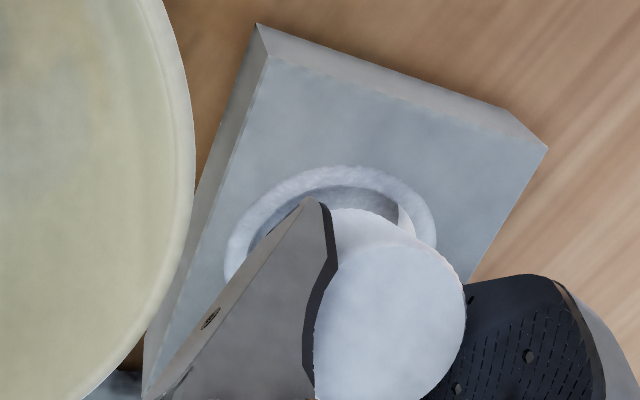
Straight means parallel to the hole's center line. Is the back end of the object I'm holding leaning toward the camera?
Yes.
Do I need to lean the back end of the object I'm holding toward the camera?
No.
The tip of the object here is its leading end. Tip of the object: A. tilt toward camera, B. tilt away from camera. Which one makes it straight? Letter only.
A
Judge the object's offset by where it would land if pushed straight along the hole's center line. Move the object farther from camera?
No
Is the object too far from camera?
Yes
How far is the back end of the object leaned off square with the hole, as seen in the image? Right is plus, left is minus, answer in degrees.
12°
